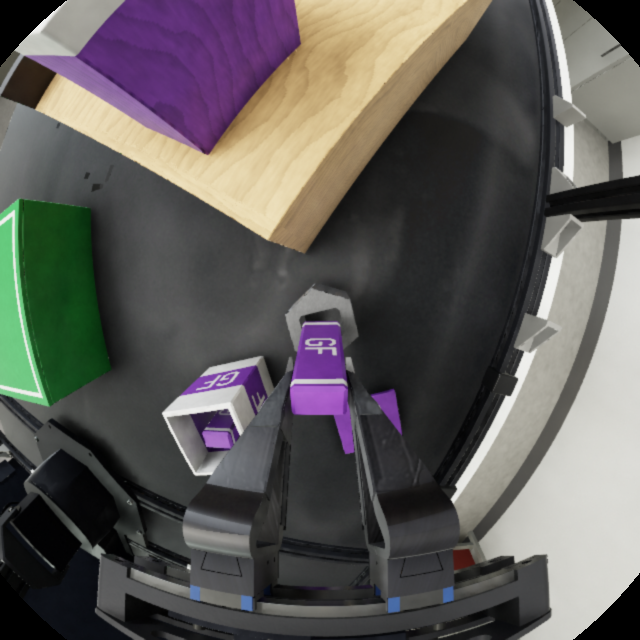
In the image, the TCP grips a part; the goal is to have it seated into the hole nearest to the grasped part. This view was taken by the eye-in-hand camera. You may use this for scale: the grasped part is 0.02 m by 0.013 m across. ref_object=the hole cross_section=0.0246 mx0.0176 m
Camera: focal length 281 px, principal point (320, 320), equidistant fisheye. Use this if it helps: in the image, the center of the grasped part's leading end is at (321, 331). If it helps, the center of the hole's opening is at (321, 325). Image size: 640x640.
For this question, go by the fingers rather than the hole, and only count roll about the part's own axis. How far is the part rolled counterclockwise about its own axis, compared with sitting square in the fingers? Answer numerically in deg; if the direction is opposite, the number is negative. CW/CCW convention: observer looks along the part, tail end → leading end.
-1
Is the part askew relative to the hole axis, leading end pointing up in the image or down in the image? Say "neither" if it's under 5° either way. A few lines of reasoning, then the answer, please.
Leading end at (321, 331)
50 mm back along its center line: (319, 381)
If it were straight, that would be at (318, 363)
The difference has a component of 19.1 px down in the image
At about 2.39 px/mm, that's 19.1 / 2.39 = 8.0 mm
Its tail end leans asin(8.0 / 50) = 9° that way, so its leading end points up in the image
Answer: Up
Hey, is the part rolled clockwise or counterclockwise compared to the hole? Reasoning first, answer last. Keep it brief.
Across its leading end, its midline runs from (303, 331) to (339, 331)
Matched to the hole, that would run from (304, 335) to (339, 327)
So it's rolled about 13° clockwise
Answer: Clockwise
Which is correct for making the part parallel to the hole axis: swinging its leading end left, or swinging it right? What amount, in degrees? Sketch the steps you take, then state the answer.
Leading end at (321, 331)
50 mm back along its center line: (319, 381)
If it were straight, that would be at (318, 363)
The difference has a component of 1.4 px right
At about 2.6 px/mm, that's 1.4 / 2.6 = 0.5 mm
Its tail end leans asin(0.5 / 50) = 1° that way, so its leading end points left
Answer: Right, 1°
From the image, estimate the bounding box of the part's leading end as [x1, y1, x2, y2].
[303, 320, 339, 342]
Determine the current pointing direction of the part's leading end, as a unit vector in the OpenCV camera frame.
[0.02, -0.36, 0.93]
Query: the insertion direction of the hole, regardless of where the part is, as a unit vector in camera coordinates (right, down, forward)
[0.03, -0.20, 0.98]
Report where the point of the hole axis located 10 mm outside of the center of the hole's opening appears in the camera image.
(321, 329)
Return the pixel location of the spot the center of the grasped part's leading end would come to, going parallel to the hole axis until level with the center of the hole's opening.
(322, 326)
